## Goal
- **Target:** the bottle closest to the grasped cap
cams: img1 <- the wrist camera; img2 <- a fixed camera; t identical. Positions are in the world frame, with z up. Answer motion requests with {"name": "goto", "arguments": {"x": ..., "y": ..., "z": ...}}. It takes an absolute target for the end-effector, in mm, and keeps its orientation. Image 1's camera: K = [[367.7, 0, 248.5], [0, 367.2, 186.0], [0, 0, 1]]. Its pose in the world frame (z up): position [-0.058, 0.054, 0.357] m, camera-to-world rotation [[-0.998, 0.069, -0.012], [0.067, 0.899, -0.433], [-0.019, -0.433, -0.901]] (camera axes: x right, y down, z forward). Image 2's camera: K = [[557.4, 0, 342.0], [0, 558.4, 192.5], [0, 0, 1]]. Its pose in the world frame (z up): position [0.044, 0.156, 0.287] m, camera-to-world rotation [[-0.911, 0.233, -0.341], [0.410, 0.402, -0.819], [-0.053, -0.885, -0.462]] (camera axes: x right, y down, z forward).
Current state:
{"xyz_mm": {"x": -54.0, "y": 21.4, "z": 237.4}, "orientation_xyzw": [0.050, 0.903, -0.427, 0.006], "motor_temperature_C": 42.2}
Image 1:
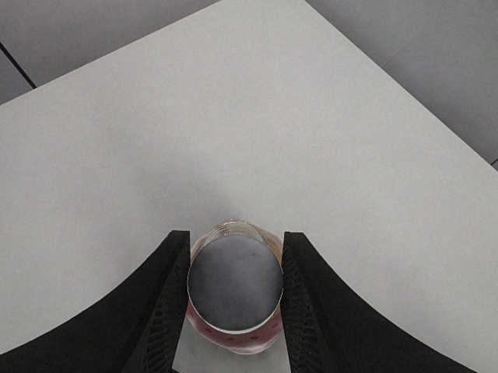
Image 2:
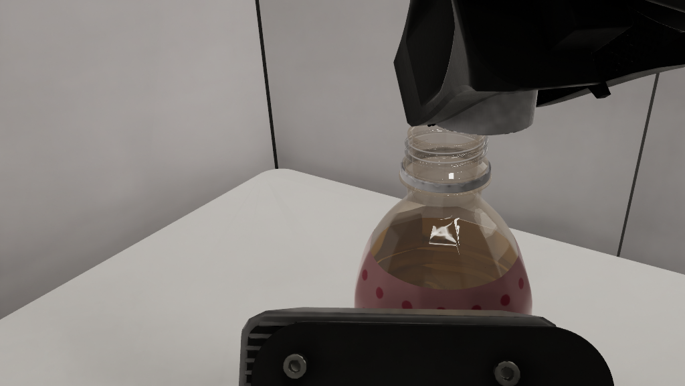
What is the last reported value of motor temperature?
42.2 C
